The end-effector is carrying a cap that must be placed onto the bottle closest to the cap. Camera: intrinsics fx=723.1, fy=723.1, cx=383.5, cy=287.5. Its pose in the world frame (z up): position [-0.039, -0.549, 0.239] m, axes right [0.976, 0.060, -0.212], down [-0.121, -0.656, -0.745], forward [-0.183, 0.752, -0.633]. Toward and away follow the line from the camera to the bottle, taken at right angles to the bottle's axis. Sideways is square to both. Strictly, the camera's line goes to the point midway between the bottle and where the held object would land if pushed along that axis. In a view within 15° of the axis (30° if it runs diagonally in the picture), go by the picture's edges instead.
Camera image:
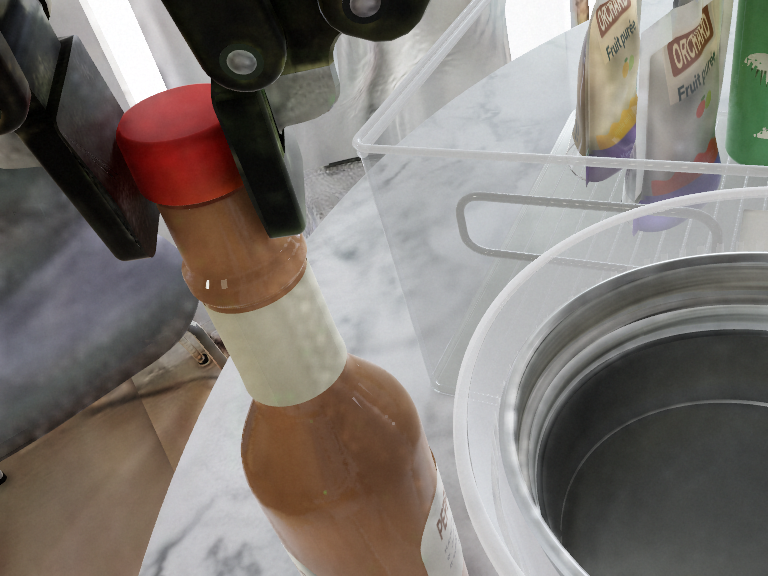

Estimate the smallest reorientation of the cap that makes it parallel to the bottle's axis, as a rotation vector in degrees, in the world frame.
[1, -5, 0]
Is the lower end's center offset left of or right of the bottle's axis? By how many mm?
Left, 0.6 mm
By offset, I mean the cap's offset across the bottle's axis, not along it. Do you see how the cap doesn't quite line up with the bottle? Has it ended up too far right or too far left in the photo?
It's ended up too far left.
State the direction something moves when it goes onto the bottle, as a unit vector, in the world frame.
[0.00, 0.00, -1.00]
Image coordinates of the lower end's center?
(201, 169)
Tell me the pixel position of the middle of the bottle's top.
(207, 174)
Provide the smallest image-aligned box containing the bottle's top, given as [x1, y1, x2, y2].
[152, 144, 263, 208]
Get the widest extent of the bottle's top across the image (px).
118 px
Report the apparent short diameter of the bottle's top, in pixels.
54 px
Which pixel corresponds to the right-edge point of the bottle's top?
(262, 153)
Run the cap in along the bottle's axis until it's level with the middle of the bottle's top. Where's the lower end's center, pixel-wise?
(204, 175)
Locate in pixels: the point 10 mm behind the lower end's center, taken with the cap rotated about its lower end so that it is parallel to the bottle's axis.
(181, 123)
